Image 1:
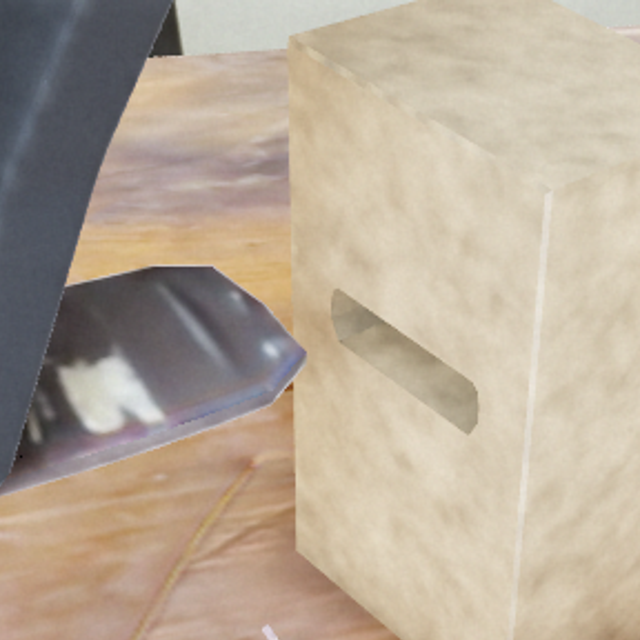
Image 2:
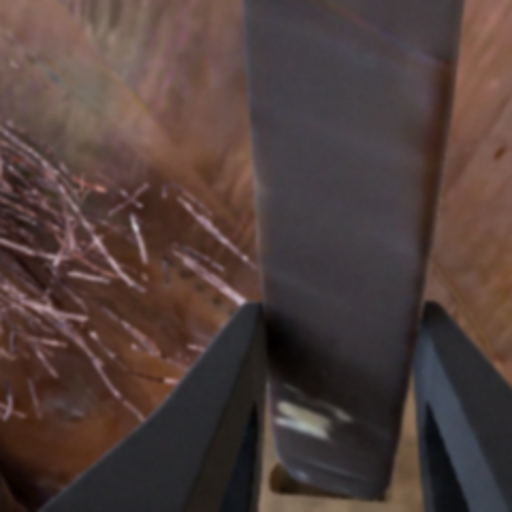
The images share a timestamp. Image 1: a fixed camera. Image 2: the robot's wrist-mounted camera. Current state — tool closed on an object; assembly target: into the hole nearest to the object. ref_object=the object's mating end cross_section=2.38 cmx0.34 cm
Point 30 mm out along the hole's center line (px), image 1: (195, 451)
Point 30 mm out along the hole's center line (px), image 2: (334, 395)
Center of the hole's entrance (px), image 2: (331, 481)
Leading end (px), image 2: (330, 485)
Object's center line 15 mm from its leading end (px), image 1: (158, 354)
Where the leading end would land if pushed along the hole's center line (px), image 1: (403, 270)

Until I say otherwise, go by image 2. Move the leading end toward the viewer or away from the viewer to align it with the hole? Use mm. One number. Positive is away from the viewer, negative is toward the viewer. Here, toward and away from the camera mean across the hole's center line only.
13

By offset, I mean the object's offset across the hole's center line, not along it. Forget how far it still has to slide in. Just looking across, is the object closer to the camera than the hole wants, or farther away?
closer
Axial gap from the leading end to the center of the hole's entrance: 19 mm

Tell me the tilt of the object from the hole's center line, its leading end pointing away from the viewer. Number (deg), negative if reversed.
6

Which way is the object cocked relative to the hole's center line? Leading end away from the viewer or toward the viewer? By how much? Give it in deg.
6° away
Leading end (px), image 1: (273, 321)
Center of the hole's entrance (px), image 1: (402, 360)

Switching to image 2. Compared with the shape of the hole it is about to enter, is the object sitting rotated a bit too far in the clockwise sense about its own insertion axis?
Yes

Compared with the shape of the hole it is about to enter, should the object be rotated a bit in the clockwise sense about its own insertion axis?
No
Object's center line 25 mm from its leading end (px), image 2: (332, 417)

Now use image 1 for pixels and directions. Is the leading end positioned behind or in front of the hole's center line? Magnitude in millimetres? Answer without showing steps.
8 mm in front

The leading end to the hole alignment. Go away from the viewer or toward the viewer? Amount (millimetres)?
8 mm away
